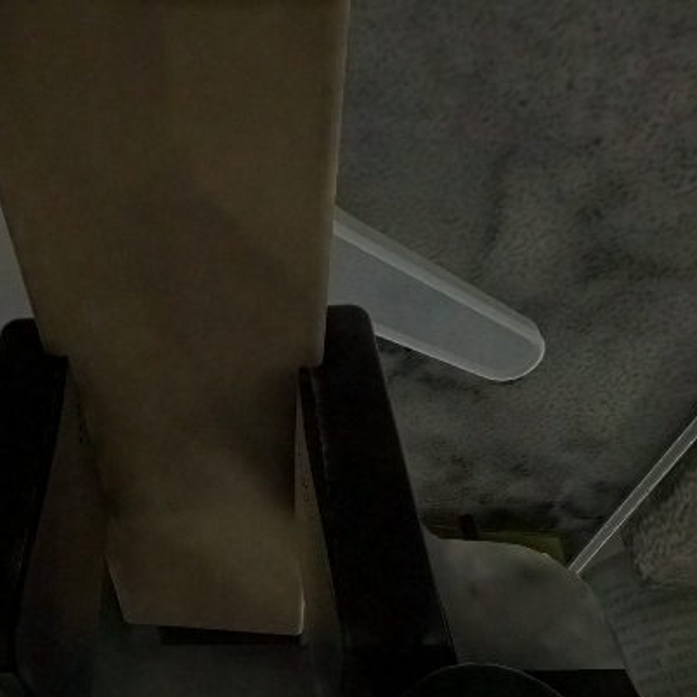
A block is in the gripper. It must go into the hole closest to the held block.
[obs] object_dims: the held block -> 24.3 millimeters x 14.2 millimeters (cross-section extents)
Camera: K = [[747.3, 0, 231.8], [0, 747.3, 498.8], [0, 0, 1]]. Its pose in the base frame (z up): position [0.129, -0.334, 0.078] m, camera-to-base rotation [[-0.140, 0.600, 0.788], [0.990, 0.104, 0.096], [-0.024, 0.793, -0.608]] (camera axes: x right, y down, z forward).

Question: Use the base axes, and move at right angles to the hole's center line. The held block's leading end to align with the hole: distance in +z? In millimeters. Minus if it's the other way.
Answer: -1.6

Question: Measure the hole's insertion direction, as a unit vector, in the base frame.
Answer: [0.98, 0.19, 0.00]

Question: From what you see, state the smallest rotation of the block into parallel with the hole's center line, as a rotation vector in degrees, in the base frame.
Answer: [0, 1, 1]

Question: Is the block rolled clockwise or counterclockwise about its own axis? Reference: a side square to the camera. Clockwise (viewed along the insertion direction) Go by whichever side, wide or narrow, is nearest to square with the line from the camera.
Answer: clockwise

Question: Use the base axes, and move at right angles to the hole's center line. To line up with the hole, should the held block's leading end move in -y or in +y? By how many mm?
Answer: 0.0 mm

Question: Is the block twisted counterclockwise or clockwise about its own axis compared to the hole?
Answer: clockwise

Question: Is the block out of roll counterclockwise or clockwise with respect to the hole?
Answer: clockwise

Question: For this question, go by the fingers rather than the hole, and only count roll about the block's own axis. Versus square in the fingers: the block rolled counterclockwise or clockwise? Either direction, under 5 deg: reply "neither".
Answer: clockwise

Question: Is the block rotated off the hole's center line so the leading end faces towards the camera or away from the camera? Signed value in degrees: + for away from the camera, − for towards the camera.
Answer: -1

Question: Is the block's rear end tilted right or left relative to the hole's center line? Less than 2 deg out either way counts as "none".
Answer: none

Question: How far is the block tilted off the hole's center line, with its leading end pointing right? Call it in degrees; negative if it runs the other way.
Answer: -1

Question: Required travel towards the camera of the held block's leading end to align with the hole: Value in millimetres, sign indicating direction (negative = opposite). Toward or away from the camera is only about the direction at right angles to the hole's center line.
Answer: -1.6

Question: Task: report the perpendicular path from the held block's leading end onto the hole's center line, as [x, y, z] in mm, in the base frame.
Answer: [0.0, 0.0, -1.6]
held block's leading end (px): [217, 586]
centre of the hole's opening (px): [220, 597]
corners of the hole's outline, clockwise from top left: [139, 555], [304, 552], [309, 644], [129, 645]
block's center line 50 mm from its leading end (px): [189, 288]
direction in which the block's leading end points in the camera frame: [0.04, 0.62, 0.78]
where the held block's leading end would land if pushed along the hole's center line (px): [220, 607]
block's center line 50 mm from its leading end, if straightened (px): [181, 294]
